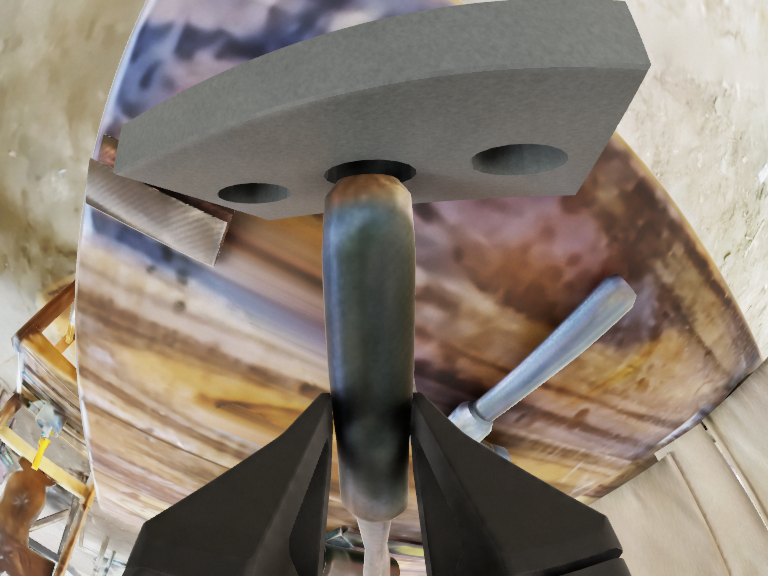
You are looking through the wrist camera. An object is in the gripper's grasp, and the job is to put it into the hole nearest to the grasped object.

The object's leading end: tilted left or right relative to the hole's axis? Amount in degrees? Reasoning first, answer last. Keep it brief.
Leading end at [367, 181]
50 mm back along its center line: [370, 345]
If it were straight, that would be at [368, 346]
The difference has a component of 1.2 px right
At about 3.34 px/mm, that's 1.2 / 3.34 = 0.4 mm
Its tail end leans asin(0.4 / 50) = 0° that way
So: 0°
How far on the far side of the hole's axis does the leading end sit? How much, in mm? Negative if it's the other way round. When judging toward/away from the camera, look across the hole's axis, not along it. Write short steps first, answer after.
Leading end at [367, 181], hole at [369, 174]
Gap along the axis ≈ 1.0 mm
Pushed straight in, it lands at [367, 178]
Its miss has a component of 3.4 px away from the camera
Scale that way ≈ 1.08 px/mm
Offset = 3.4 / 1.08 = 3.1 mm
So: 3.1
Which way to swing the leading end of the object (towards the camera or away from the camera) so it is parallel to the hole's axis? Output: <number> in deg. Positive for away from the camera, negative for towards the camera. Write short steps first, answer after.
If it were straight, the object would be seen about 71° from end-on
It's seen about 74° from end-on
Its tail end leans 74 - 71 = 3° away from the camera, so its leading end points towards the camera
So: 3
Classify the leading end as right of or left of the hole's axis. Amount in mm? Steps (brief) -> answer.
Leading end at [367, 181], hole at [369, 174]
Gap along the axis ≈ 1.0 mm
Pushed straight in, it lands at [367, 178]
Its miss has a component of 2.4 px left
Scale that way ≈ 3.3 px/mm
Offset = 2.4 / 3.3 = 0.7 mm
So: 0.7 mm left
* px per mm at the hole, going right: 3.3
